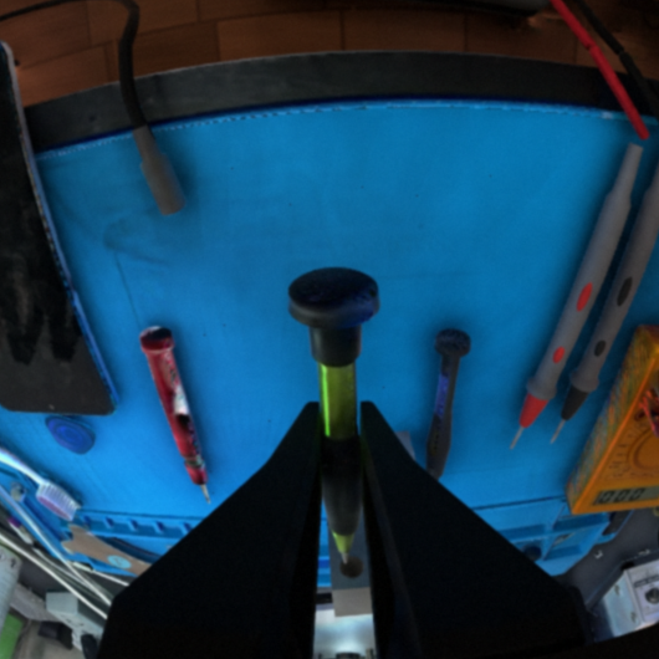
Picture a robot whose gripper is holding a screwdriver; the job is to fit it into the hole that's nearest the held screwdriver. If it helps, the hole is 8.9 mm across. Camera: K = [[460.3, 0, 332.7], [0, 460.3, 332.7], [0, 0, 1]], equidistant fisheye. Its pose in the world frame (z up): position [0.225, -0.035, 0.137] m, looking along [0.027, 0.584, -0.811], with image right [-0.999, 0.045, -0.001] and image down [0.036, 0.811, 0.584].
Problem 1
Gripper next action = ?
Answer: Move the screwdriver 2.1 mm right. Then push it straight in.
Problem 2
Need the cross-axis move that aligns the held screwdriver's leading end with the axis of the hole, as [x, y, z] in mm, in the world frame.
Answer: [-2.1, 0.0, 0.4]
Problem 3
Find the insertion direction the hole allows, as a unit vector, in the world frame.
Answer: [0.00, 1.00, 0.00]
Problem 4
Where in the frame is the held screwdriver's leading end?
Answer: x=345, y=562
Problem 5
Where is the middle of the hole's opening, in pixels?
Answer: x=351, y=566
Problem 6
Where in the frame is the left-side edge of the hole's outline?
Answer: x=339, y=567
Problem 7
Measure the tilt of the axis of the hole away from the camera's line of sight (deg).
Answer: 25
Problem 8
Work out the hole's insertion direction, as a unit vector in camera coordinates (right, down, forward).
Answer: [0.05, 0.81, 0.58]
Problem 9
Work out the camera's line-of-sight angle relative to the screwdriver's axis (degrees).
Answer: 27
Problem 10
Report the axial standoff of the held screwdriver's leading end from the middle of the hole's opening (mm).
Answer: 3.2
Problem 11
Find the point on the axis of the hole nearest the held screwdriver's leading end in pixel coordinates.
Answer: x=351, y=563
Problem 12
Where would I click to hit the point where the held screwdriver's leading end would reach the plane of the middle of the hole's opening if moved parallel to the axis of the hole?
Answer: x=345, y=566
